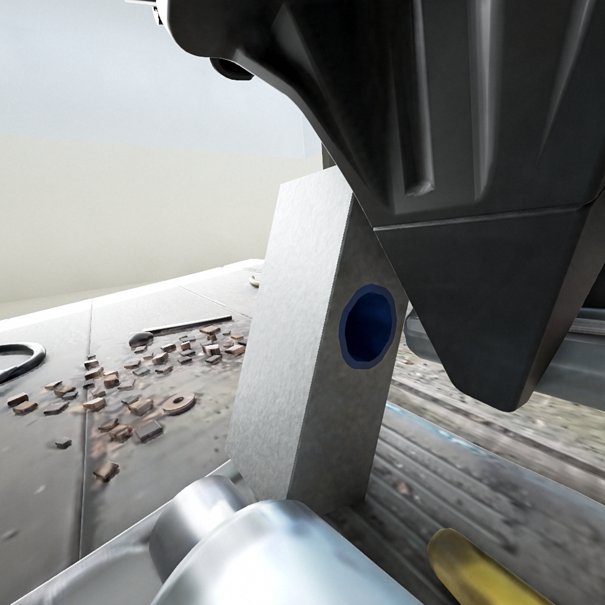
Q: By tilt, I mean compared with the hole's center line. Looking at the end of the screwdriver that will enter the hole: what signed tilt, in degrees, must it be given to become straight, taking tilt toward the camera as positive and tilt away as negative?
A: 12.0°
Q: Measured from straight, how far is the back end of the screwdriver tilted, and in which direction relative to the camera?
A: 12.0°, toward the camera
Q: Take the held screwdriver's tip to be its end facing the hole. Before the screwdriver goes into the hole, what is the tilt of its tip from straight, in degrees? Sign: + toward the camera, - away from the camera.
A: -12.0°
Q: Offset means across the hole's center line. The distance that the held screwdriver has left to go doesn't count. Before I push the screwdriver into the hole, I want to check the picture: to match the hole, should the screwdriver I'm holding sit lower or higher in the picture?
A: lower
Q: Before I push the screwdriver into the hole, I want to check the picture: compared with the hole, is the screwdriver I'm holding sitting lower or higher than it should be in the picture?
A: higher
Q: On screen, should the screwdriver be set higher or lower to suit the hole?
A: lower
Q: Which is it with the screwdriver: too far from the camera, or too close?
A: Too far from the camera, 3.0 mm.
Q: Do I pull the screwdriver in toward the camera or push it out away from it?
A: Pull it in toward the camera, 3.0 mm.
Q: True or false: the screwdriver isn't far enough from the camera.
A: False
